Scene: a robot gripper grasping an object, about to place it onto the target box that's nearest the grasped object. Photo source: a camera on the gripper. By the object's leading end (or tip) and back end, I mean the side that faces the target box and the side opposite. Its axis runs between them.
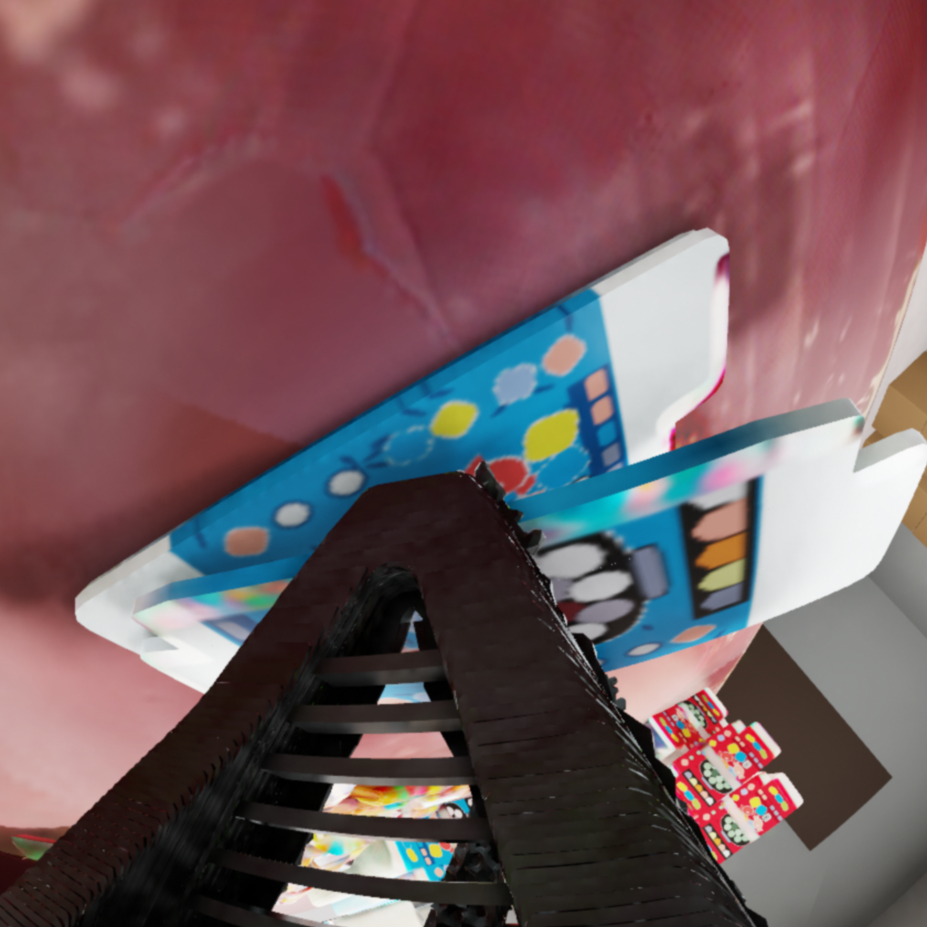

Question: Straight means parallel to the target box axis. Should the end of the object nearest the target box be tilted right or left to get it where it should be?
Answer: left
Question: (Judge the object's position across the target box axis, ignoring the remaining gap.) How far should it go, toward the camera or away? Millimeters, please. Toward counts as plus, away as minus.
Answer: -5 mm
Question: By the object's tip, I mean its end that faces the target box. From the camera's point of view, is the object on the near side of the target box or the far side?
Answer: The near side.
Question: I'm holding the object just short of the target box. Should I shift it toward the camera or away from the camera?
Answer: I should shift it away from the camera.
